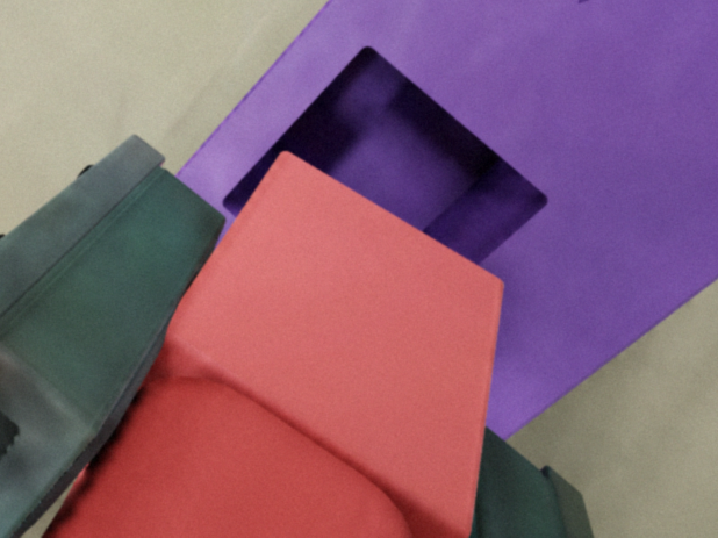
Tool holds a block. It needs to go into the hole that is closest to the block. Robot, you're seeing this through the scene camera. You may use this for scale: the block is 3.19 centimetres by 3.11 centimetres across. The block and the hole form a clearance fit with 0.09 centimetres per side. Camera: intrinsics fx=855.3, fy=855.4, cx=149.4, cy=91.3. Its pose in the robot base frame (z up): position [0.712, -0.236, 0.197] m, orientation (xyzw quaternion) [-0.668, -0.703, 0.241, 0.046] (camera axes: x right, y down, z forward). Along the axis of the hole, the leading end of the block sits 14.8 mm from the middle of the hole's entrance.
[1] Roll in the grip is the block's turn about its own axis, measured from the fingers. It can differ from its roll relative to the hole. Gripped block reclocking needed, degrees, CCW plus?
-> -8°
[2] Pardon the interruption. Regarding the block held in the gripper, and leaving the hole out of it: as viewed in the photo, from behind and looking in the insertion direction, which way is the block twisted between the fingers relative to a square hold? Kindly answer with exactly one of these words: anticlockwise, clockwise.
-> anticlockwise
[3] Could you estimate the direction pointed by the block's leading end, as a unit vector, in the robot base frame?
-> [-0.70, 0.17, -0.70]
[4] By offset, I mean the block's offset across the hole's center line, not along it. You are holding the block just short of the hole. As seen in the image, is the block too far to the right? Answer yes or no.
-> No
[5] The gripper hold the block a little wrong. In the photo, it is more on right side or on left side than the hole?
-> Left side
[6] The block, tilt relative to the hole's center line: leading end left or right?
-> right
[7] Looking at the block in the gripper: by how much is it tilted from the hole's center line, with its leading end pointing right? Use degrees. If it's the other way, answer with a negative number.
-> +5
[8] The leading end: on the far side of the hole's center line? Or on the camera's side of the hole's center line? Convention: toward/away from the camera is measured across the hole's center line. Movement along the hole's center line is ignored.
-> far side
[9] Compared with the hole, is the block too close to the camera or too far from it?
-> Too far
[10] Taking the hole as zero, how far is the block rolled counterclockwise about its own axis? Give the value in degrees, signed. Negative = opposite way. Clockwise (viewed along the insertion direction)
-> +12
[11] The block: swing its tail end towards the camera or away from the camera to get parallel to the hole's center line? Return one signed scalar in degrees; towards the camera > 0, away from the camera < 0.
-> +10
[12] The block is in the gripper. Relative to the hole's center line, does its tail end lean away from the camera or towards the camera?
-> away
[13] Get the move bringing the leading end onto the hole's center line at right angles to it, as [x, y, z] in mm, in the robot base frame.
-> [-6.6, 4.5, 5.1]
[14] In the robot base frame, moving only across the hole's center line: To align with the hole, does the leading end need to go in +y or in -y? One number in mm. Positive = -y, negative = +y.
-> -4.5
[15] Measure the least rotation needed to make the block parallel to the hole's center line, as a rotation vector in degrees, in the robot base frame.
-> [-6, -9, 4]
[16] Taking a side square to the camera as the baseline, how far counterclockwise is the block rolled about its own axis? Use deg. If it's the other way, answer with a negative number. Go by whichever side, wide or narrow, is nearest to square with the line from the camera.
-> -10
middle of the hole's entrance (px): (375, 201)
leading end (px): (332, 296)
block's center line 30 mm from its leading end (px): (264, 458)
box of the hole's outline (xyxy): [219, 43, 551, 348]
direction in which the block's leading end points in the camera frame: [0.42, -0.36, 0.83]
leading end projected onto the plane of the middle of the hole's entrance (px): (344, 253)
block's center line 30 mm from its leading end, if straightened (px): (297, 427)
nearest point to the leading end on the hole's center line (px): (366, 240)
